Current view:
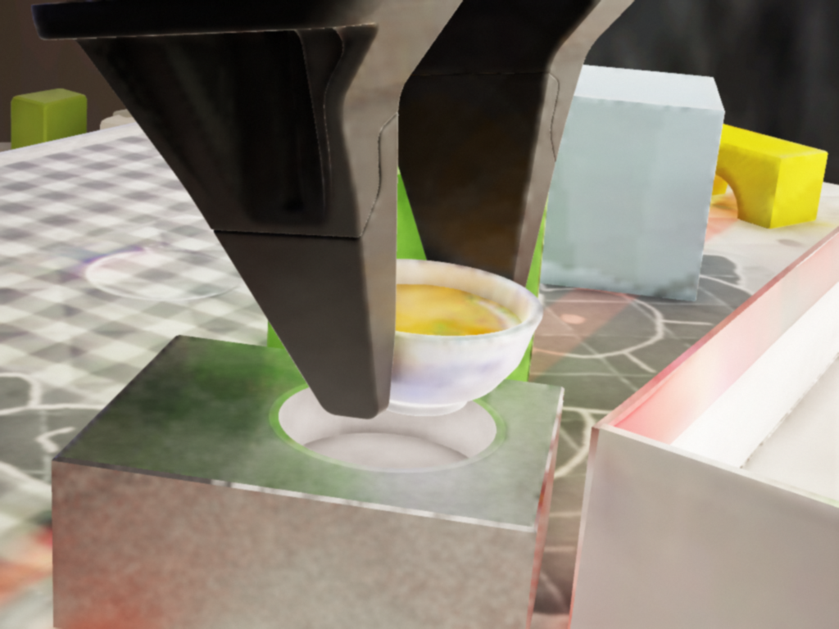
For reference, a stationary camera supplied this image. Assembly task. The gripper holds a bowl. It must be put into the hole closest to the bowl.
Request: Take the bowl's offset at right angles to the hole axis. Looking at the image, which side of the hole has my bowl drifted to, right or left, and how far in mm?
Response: Right, 4.5 mm

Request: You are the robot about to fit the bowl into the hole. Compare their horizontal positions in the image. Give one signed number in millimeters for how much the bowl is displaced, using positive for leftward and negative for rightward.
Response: -4.5 mm

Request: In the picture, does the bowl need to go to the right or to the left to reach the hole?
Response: It needs to go to the left.

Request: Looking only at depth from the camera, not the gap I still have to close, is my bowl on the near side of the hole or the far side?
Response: It's on the far side.

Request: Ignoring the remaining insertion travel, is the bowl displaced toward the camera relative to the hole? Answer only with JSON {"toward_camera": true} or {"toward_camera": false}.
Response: {"toward_camera": false}
